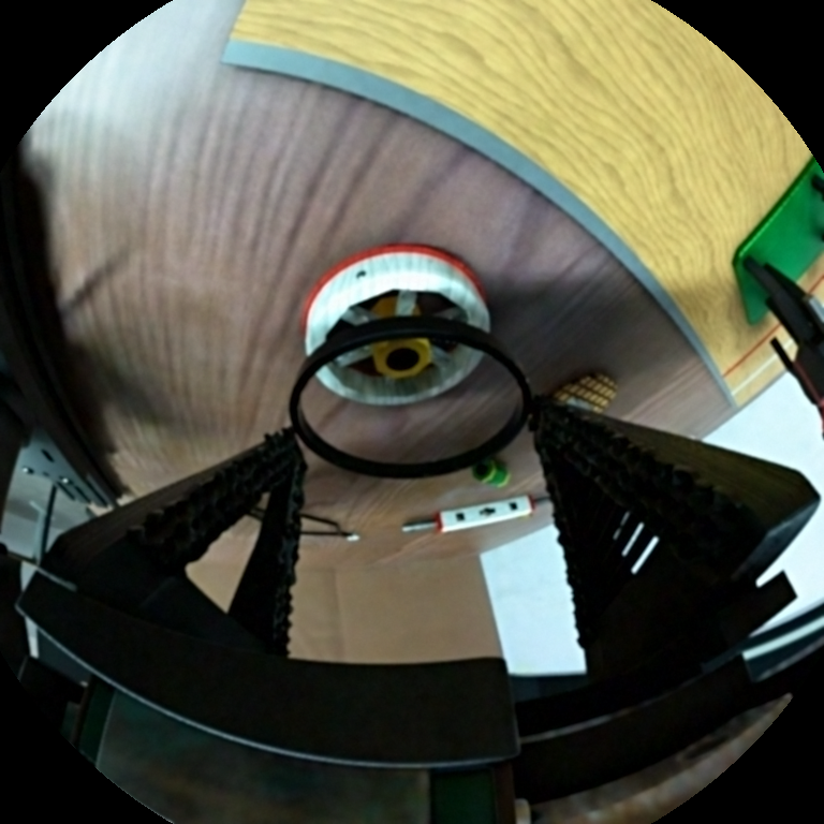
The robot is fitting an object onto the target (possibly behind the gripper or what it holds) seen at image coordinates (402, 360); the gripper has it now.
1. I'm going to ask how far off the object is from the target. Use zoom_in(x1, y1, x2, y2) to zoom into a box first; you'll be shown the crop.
zoom_in(170, 180, 570, 580)
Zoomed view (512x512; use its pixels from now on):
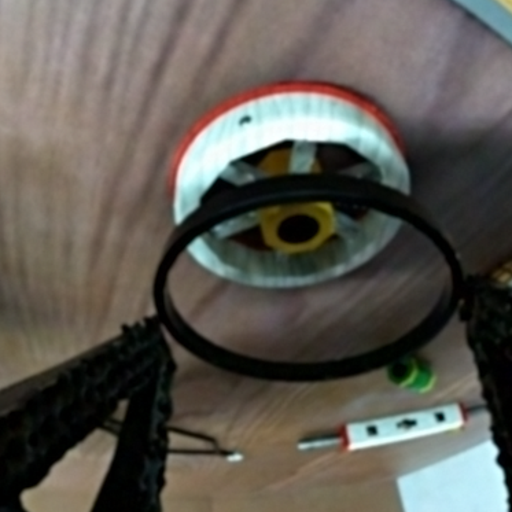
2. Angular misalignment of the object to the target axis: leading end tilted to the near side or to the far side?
Far side
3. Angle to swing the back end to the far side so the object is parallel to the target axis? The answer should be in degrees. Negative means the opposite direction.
4.4
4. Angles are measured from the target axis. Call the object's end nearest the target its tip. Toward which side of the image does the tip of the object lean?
Right
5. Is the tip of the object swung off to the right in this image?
Yes.
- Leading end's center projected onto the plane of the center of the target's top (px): (295, 231)
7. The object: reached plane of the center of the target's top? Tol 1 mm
No
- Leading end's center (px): (308, 295)
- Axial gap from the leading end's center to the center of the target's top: 20.9 mm
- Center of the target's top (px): (297, 230)
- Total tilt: 7.7°
